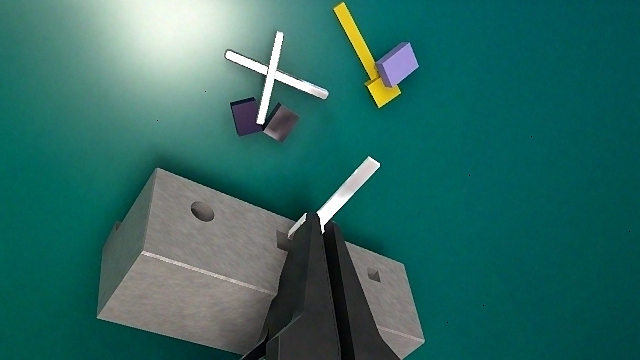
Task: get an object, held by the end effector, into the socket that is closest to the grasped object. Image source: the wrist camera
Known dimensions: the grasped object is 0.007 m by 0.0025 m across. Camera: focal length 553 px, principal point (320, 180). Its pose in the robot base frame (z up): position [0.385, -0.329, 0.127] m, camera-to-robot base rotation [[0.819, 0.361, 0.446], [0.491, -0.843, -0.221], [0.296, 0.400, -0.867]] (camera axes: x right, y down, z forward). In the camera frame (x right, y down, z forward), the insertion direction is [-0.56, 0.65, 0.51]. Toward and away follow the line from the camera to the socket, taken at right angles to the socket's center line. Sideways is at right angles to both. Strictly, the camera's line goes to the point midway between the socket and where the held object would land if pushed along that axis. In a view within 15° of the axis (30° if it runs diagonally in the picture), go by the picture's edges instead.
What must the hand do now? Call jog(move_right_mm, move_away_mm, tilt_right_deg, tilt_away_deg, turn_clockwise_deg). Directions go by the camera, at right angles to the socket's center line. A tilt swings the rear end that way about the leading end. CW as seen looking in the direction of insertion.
jog(-0.3, -0.3, -1, 0, -12)
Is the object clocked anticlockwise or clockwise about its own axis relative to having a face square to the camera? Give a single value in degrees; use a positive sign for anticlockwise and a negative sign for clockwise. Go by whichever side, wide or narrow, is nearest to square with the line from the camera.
22.5
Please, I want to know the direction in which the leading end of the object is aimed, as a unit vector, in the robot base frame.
[-0.01, -0.94, -0.35]
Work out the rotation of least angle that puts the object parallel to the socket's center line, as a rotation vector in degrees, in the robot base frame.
[0, 0, 0]
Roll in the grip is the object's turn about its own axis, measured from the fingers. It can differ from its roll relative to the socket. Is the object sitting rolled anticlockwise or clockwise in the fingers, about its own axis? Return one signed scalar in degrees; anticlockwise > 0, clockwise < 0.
-13.3
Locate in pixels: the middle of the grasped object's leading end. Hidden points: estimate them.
(300, 241)
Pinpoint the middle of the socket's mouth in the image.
(294, 245)
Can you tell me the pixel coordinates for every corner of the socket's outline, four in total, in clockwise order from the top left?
(276, 229), (311, 243), (313, 261), (277, 247)
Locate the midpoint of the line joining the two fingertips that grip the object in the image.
(317, 211)
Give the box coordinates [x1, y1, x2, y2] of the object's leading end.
[287, 230, 313, 251]
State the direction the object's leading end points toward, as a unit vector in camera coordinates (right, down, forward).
[-0.57, 0.64, 0.51]
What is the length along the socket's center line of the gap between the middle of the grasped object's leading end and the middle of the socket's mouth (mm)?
2
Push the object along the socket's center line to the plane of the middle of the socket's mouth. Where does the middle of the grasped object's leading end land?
(296, 246)
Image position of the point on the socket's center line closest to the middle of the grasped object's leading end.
(299, 240)
